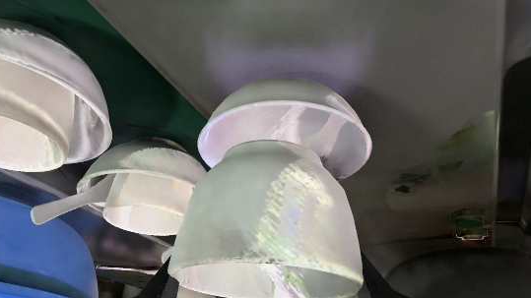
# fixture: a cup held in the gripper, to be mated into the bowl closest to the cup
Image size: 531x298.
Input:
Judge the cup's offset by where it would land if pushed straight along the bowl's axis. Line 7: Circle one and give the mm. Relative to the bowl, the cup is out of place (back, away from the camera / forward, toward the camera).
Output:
Forward, toward the camera, 34.3 mm
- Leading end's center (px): [271, 164]
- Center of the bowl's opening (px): [283, 154]
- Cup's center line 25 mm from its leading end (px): [268, 221]
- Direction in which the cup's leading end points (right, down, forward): [0.07, -0.90, 0.43]
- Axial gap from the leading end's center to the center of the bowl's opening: 24.5 mm
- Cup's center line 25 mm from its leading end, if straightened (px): [269, 221]
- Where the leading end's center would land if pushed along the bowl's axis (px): [273, 115]
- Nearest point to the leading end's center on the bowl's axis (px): [282, 197]
